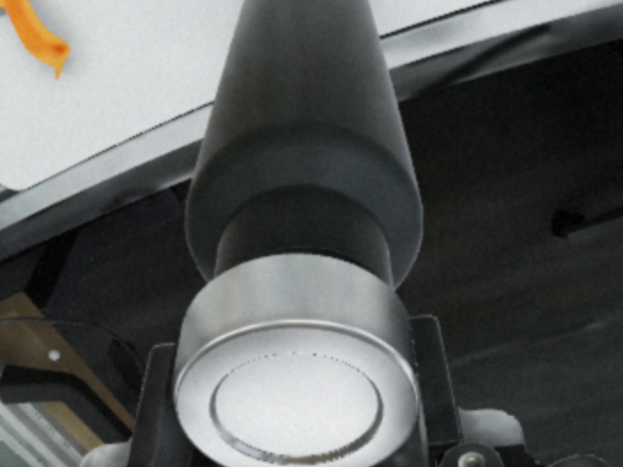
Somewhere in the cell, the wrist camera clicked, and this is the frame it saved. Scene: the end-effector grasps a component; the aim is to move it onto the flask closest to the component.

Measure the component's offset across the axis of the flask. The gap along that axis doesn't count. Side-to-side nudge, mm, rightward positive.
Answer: 1 mm
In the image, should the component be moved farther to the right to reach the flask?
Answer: Yes
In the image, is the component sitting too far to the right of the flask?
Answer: No
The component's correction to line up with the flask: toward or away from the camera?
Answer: Away
